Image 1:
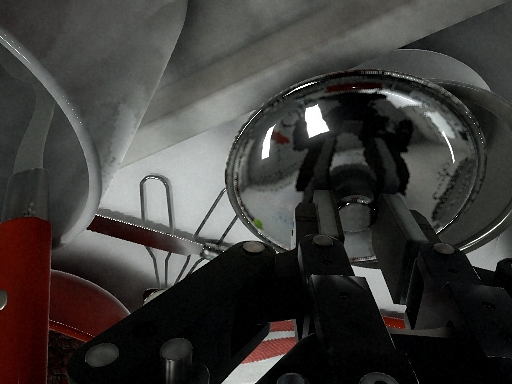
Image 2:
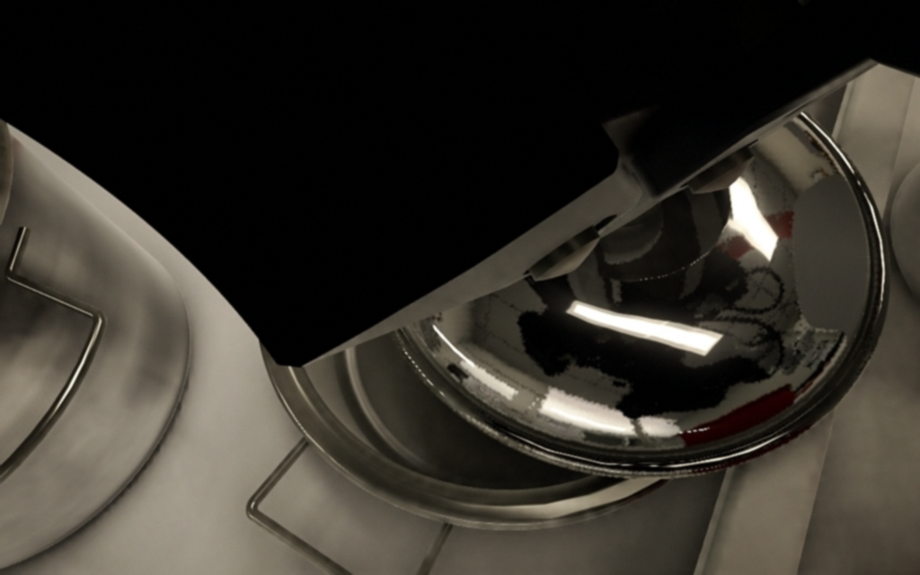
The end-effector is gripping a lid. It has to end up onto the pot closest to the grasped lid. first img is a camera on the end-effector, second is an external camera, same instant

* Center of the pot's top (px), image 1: (401, 193)
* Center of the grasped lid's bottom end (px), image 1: (350, 181)
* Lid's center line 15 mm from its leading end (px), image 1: (354, 209)
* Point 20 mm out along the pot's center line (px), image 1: (409, 232)
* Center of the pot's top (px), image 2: (500, 255)
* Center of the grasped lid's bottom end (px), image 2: (610, 222)
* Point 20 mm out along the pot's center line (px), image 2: (499, 192)
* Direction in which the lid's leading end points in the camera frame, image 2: [0.09, 0.45, 0.89]
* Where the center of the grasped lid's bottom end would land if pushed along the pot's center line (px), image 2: (608, 229)
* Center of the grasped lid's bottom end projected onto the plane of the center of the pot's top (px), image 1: (350, 176)
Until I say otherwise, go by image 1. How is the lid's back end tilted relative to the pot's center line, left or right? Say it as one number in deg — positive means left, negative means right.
-1
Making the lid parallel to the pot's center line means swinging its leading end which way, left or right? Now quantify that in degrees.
Right, 1 deg
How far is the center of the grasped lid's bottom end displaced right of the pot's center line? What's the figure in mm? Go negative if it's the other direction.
-18.1
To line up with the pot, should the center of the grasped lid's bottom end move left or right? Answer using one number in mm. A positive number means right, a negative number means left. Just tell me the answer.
18.1
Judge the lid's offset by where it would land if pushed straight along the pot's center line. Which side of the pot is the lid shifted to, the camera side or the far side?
The camera side, 12.8 mm.
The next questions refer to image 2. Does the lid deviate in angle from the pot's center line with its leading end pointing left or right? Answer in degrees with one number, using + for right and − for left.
1
